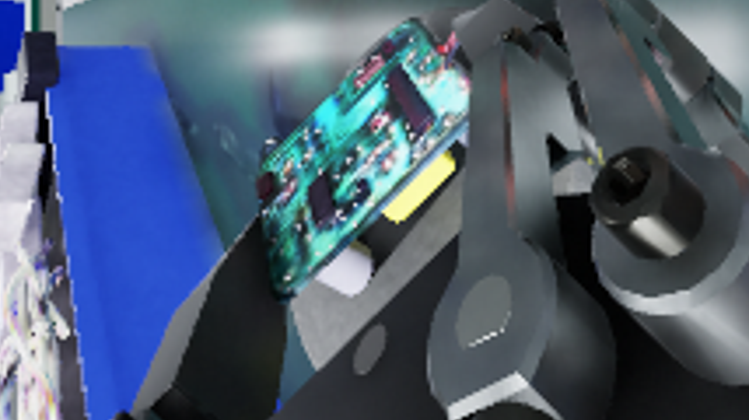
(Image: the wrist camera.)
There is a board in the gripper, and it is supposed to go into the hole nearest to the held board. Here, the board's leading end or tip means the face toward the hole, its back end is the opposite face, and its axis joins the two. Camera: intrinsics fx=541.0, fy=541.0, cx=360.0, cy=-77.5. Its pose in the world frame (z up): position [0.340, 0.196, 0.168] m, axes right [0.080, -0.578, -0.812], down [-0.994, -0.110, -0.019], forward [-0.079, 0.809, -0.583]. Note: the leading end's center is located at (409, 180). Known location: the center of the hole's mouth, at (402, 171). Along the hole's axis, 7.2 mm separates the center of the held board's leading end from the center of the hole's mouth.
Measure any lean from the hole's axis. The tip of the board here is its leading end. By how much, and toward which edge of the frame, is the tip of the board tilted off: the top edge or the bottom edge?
8° toward the bottom edge
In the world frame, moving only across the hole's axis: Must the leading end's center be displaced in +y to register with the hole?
Yes
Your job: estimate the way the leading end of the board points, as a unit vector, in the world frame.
[-0.62, -0.13, -0.77]
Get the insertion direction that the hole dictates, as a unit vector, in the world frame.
[-0.50, -0.12, -0.86]
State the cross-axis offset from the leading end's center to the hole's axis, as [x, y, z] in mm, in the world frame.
[-1.1, 11.3, -0.9]
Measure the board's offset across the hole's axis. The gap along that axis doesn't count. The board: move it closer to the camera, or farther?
Farther
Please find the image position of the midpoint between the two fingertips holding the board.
(365, 118)
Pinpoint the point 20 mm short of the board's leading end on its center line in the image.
(358, 142)
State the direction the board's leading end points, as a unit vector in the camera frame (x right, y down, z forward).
[0.66, 0.64, 0.39]
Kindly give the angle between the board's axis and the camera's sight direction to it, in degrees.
47°
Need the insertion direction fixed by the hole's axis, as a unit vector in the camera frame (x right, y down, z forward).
[0.72, 0.53, 0.44]
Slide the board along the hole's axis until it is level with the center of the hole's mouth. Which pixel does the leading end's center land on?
(428, 189)
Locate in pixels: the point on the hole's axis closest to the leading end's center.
(384, 163)
